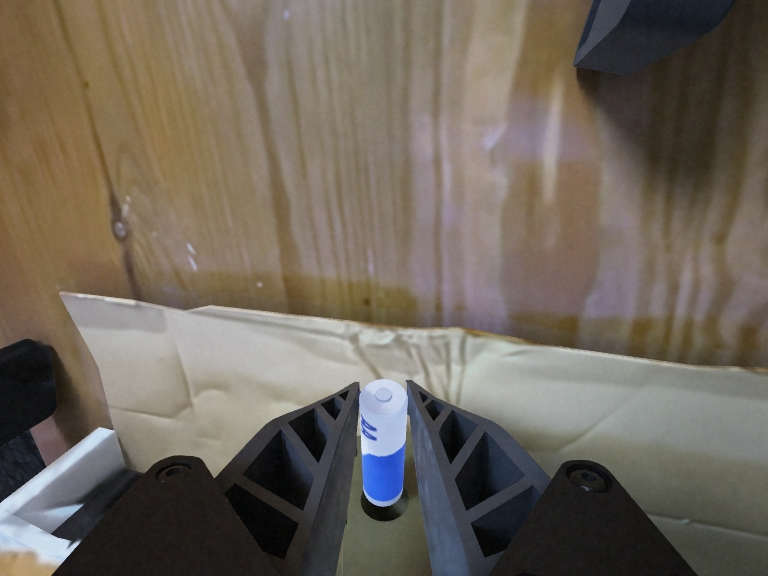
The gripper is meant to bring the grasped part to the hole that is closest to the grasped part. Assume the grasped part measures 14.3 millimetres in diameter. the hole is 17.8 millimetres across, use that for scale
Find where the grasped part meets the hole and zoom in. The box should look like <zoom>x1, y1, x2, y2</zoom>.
<zoom>230, 336, 470, 576</zoom>
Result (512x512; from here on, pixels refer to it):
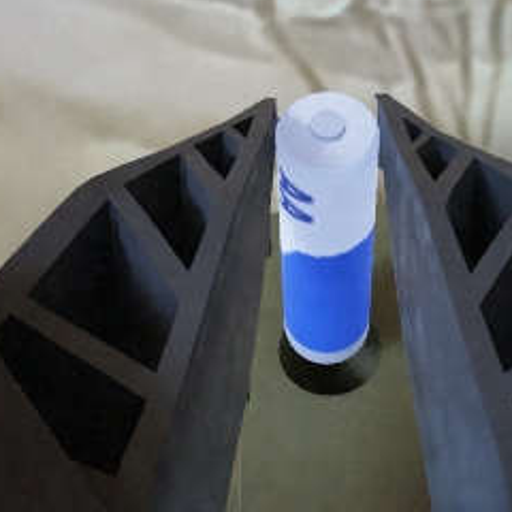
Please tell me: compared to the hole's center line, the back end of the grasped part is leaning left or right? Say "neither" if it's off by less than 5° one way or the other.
neither
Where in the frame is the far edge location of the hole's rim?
(329, 305)
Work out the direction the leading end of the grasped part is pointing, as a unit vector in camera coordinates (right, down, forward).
[0.00, 0.84, 0.55]
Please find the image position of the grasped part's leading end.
(326, 323)
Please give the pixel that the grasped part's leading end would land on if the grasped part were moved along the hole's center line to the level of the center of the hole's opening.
(327, 347)
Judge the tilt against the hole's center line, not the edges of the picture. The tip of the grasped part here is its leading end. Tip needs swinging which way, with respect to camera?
Toward the camera.
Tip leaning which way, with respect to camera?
Away from the camera.
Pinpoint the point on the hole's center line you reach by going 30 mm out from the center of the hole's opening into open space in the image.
(327, 208)
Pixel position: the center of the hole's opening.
(330, 348)
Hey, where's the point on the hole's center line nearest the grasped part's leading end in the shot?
(329, 323)
